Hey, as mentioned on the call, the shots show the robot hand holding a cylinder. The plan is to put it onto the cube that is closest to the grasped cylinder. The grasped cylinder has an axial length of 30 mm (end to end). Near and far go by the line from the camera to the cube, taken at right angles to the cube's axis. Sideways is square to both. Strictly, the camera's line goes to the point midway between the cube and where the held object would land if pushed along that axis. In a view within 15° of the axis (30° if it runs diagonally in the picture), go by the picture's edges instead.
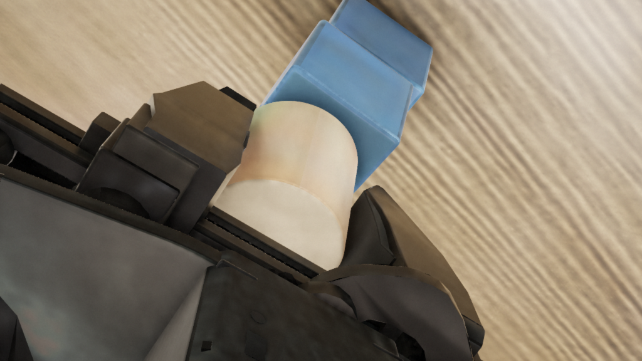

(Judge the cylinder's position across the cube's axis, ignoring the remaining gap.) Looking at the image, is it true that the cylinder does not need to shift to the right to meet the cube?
No
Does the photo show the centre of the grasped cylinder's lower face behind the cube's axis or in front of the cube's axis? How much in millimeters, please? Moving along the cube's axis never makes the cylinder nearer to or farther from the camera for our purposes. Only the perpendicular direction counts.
2.4 mm behind
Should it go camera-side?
Yes.
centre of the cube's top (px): (313, 147)
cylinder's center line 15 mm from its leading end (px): (282, 195)
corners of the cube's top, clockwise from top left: (293, 63), (403, 143), (330, 220), (229, 150)
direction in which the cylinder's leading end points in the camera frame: [0.13, -0.57, 0.81]
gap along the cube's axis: 3.0 mm
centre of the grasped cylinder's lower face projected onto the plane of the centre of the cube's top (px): (297, 149)
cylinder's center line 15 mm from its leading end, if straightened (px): (276, 193)
